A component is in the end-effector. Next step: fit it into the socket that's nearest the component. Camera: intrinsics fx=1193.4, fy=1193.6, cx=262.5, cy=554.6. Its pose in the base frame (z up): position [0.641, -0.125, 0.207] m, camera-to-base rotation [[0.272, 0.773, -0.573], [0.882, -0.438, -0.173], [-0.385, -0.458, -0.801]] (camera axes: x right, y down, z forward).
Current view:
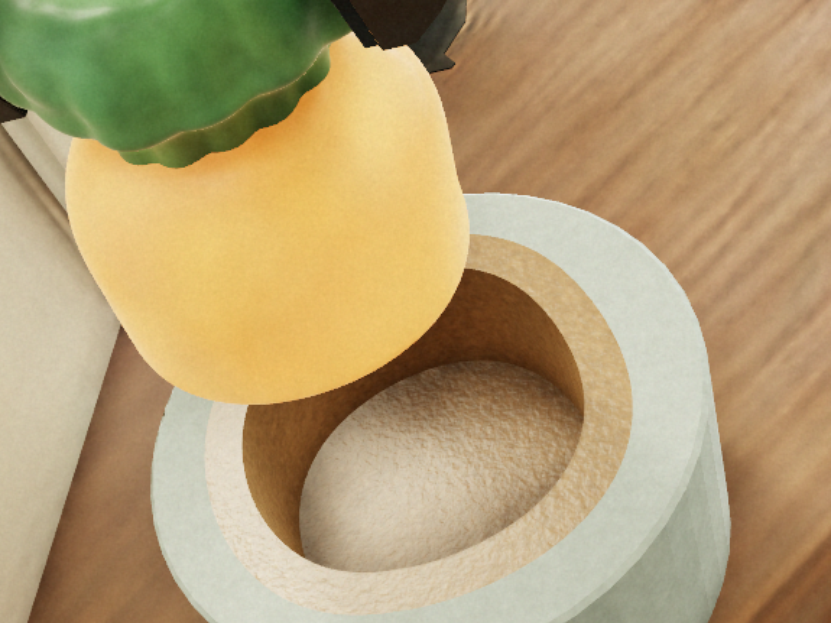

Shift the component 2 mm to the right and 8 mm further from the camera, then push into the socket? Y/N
No. That move goes the wrong way. Tilt the component's top 3 deg to the left and 8 deg further from the camera, pivoting on its lower end. Move the component 2 mm to the right and 8 mm nearer to the camera. Then guide it straight in.

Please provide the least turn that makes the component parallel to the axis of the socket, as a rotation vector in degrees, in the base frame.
[4, -8, 0]

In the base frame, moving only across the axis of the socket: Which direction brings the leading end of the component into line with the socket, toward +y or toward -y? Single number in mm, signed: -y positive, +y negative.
-3

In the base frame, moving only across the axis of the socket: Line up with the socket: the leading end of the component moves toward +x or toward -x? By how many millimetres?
7 mm +x

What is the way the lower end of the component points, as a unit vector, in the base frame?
[-0.14, -0.06, -0.99]

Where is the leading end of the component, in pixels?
(290, 247)

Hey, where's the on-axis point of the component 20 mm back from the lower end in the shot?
(230, 113)

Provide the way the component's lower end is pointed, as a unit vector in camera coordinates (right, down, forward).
[0.29, 0.38, 0.88]

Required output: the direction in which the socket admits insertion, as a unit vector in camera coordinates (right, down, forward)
[0.38, 0.46, 0.80]

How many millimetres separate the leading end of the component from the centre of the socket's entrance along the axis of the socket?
24 mm

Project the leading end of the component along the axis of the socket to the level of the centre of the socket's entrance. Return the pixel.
(362, 379)

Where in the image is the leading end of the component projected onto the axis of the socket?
(335, 280)
